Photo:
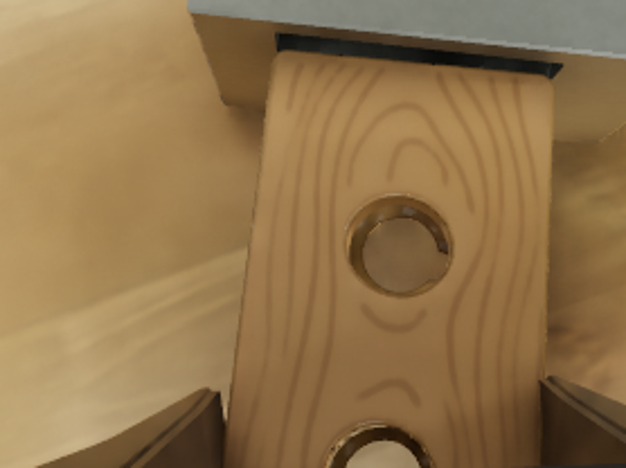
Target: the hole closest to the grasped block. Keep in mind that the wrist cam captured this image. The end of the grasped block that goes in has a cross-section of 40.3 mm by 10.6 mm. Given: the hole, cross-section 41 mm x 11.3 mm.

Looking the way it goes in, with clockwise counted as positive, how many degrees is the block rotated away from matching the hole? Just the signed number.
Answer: -4
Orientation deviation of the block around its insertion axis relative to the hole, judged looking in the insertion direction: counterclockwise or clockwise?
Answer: counterclockwise
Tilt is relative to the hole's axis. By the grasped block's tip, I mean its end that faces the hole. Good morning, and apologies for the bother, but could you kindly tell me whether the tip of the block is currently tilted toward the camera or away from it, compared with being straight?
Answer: Away
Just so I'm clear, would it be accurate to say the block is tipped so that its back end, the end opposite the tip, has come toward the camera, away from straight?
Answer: Yes
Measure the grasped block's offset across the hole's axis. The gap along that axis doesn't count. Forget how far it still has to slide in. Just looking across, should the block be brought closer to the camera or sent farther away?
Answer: closer
